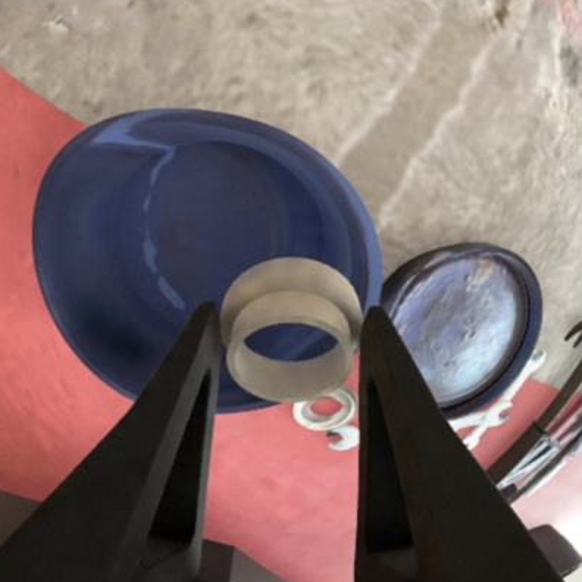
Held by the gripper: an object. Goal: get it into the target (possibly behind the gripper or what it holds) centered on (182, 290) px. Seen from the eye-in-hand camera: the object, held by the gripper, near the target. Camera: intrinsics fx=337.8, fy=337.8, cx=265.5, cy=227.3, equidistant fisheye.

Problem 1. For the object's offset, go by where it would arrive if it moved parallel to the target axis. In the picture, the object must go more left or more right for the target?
More left
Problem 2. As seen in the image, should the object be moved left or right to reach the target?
Left
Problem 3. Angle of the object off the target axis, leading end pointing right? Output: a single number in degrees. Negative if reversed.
-2
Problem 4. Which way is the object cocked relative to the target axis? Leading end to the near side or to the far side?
Near side
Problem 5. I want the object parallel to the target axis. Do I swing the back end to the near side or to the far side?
Near side
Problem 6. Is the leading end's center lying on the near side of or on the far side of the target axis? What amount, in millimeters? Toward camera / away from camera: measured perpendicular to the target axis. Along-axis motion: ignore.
Near side, 19.6 mm
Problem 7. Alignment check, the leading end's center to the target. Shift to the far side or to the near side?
Far side
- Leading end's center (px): [291, 317]
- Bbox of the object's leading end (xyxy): [222, 257, 359, 364]
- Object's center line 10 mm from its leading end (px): [290, 342]
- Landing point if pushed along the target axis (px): [290, 276]
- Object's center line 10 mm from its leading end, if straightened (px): [291, 338]
